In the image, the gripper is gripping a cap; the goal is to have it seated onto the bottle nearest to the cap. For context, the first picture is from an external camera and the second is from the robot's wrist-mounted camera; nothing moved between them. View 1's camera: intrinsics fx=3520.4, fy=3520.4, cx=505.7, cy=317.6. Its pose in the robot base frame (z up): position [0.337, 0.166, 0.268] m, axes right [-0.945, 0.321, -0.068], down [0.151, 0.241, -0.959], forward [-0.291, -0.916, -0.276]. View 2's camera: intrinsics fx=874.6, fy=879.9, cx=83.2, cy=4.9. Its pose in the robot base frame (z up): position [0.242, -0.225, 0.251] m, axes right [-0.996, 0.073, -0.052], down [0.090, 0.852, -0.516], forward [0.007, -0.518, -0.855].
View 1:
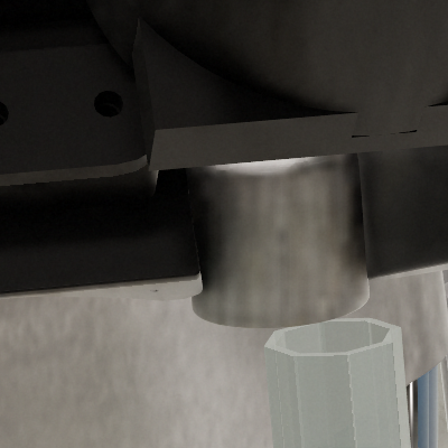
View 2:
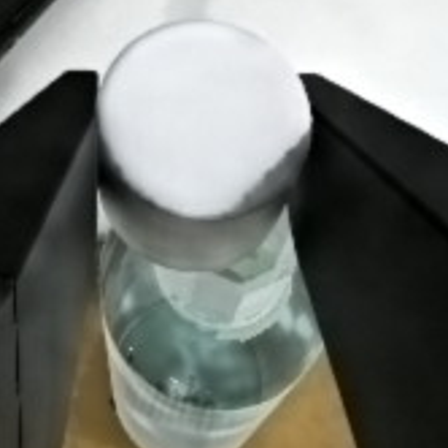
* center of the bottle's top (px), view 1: [333, 336]
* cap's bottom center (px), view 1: [281, 303]
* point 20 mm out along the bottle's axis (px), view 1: [320, 186]
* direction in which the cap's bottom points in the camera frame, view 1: [0.05, 0.96, 0.29]
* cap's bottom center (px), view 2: [190, 178]
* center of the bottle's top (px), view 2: [235, 222]
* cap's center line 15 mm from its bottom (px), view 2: [199, 132]
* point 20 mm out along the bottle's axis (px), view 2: [253, 164]
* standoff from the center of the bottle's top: 4.2 mm
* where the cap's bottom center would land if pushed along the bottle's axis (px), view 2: [188, 190]
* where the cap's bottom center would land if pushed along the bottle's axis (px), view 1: [283, 334]
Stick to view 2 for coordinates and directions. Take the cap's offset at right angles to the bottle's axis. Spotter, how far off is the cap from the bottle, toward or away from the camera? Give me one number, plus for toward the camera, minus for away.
-2.5 mm
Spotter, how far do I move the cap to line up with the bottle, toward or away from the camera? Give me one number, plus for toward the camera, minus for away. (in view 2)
+2.5 mm
